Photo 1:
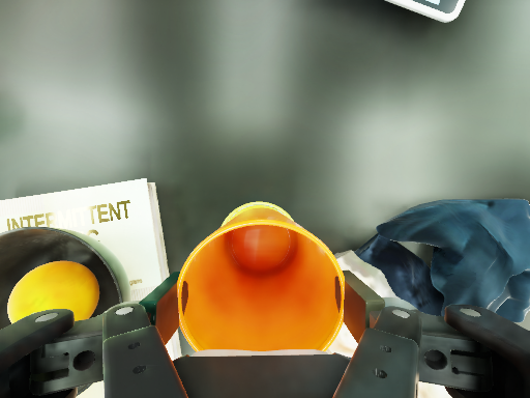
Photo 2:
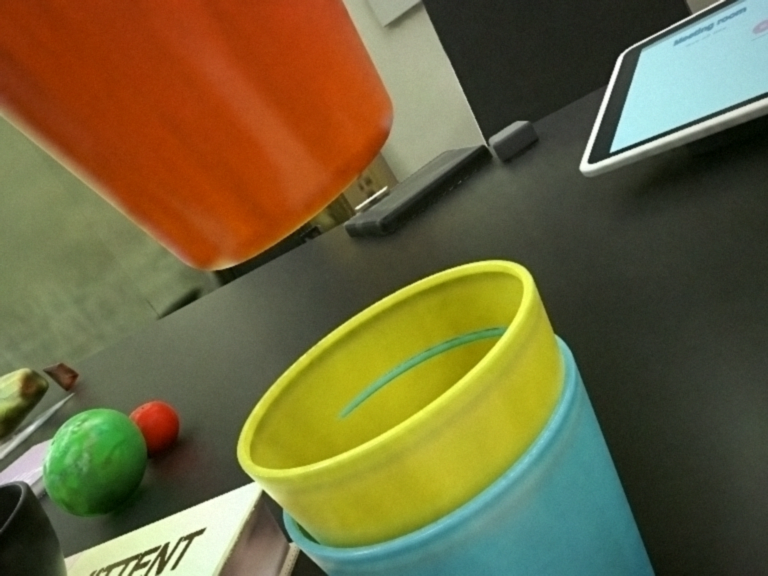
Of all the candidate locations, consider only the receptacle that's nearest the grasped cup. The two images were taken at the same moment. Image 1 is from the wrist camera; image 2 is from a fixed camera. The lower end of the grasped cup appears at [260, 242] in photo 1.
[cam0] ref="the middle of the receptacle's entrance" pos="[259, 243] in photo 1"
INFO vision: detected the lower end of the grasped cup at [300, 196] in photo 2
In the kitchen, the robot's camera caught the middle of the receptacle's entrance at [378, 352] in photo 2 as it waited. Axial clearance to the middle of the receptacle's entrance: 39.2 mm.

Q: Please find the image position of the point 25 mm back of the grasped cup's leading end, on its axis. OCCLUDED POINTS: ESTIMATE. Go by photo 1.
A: [261, 254]

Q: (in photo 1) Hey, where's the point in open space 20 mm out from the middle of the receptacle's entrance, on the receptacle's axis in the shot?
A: [259, 247]

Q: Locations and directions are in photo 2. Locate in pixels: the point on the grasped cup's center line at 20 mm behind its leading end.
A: [241, 123]

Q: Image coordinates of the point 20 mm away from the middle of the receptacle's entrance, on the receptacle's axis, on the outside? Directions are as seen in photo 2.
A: [331, 282]

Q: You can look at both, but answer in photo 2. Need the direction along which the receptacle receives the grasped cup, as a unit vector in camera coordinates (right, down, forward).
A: [0.52, 0.82, 0.25]

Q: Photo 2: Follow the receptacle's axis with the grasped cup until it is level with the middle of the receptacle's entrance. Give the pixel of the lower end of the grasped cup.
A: [390, 335]

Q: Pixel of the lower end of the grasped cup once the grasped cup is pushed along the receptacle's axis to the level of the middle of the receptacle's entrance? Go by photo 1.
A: [259, 235]

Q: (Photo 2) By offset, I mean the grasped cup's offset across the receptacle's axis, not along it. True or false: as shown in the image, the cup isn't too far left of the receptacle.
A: True

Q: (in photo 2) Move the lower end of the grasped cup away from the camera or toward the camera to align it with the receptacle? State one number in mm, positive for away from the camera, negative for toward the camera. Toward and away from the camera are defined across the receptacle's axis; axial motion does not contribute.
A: -5.7

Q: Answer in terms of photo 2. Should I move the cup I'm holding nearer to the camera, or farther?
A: I should move it nearer.

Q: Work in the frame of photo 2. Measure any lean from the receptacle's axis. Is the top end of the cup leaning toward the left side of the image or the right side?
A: Left side

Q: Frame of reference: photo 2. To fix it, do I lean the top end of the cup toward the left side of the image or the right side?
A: Right side

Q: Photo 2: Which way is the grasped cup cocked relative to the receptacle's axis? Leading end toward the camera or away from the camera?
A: away

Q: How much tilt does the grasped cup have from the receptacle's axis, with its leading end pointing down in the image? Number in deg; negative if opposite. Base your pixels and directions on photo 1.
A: -10

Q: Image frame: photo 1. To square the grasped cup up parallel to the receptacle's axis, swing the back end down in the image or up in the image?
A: up
